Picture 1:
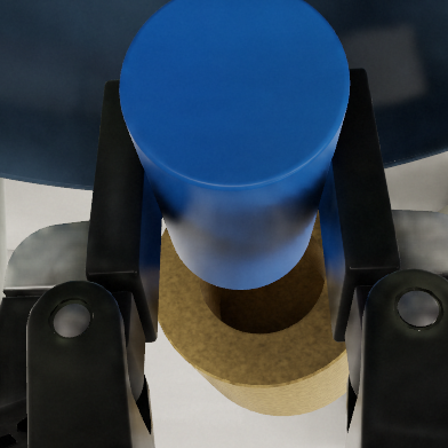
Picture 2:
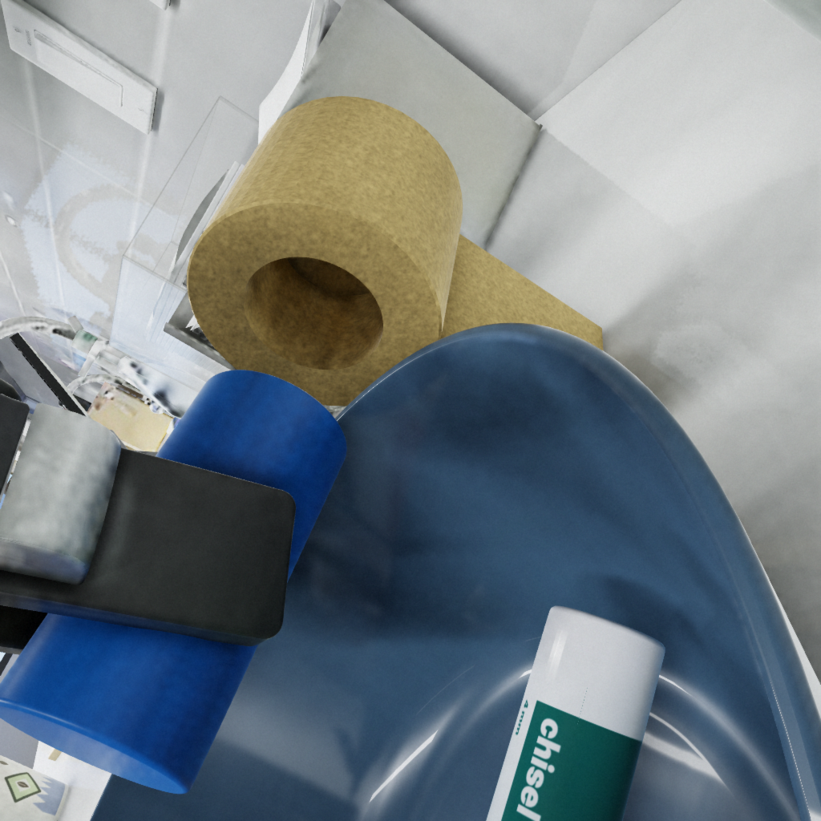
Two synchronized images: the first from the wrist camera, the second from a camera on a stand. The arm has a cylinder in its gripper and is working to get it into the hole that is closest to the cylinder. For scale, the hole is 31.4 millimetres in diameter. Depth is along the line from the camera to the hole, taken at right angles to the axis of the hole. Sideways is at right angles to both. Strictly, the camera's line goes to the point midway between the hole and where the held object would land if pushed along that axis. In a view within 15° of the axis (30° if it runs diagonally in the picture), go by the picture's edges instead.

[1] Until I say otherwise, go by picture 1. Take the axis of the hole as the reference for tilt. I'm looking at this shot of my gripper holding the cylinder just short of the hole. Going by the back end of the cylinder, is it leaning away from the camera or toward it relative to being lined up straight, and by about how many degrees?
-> Toward the camera, 8.1°
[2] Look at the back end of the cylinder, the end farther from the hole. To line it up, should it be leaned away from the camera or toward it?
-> Away
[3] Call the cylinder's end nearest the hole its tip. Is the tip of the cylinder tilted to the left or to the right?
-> The tip is tilted to the left.
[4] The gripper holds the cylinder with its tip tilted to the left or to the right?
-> The tip is tilted to the left.
